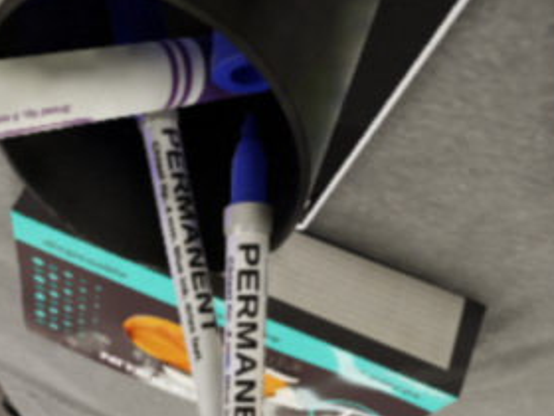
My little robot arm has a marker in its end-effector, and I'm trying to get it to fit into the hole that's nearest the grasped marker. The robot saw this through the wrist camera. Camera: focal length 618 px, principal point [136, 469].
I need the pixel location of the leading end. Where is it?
[250, 114]
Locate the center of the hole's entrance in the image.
[250, 75]
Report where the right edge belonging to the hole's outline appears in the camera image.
[270, 73]
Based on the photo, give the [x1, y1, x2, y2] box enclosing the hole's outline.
[230, 64, 270, 84]
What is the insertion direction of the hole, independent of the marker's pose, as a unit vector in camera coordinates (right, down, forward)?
[0.01, -0.99, -0.12]
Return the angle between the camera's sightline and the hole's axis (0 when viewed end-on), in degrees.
64 degrees
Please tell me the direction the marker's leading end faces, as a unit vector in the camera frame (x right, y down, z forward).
[0.01, -1.00, -0.10]
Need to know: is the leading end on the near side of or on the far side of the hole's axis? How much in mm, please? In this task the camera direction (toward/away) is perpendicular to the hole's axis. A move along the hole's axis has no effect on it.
far side, 3.2 mm
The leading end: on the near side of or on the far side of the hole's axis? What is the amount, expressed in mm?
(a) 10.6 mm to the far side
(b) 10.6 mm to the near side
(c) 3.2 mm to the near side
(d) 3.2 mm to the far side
d
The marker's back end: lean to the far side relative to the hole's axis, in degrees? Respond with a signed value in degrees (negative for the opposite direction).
-1
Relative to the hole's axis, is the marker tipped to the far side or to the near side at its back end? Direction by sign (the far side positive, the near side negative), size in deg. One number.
-1
